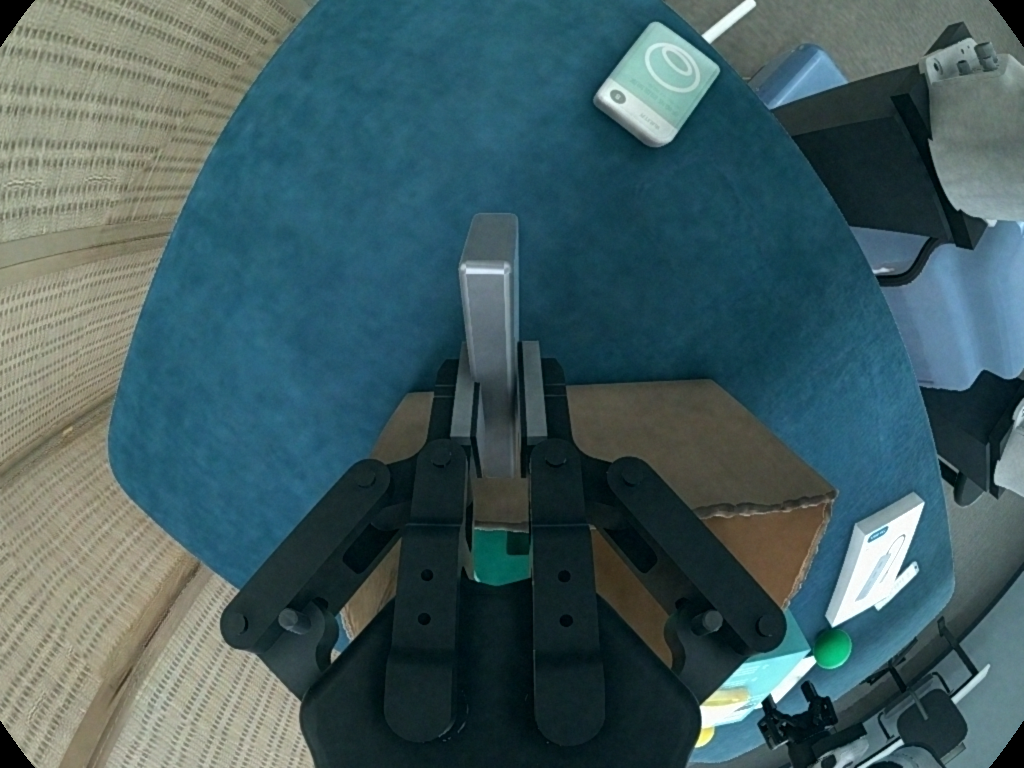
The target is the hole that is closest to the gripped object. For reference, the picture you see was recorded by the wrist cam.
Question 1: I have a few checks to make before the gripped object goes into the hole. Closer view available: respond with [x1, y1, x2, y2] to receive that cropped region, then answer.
[280, 210, 680, 610]
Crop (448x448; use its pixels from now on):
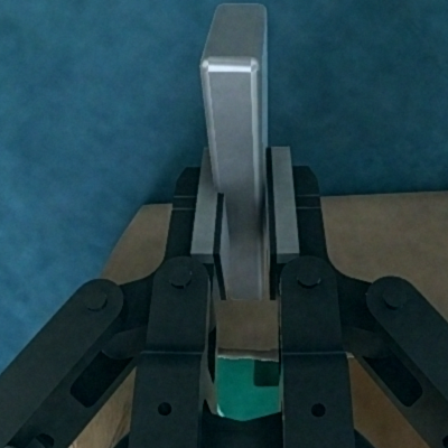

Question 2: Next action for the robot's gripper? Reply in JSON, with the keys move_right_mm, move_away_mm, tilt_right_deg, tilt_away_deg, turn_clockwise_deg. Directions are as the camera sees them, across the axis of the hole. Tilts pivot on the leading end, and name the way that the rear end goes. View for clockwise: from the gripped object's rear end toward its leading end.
{"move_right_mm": 5.3, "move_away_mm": -2.0, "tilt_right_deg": -1, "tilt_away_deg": 0, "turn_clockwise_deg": -3}

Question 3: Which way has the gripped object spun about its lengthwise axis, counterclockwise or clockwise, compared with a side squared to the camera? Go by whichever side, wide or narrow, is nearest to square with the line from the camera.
clockwise

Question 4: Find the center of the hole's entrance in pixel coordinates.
[266, 359]

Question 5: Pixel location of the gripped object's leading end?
[249, 268]

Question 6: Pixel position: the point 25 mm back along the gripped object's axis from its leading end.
[246, 225]

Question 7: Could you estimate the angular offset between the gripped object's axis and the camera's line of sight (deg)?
33

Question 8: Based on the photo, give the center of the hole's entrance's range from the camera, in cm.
24.7 cm

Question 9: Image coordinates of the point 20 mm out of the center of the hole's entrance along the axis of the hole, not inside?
[266, 344]

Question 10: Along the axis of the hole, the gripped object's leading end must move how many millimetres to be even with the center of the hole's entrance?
86.4 mm

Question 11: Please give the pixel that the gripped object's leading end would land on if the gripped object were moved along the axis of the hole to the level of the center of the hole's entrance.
[256, 356]

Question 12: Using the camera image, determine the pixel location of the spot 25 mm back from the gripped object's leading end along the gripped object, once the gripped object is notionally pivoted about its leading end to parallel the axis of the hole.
[245, 226]

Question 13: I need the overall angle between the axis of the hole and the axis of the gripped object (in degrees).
1
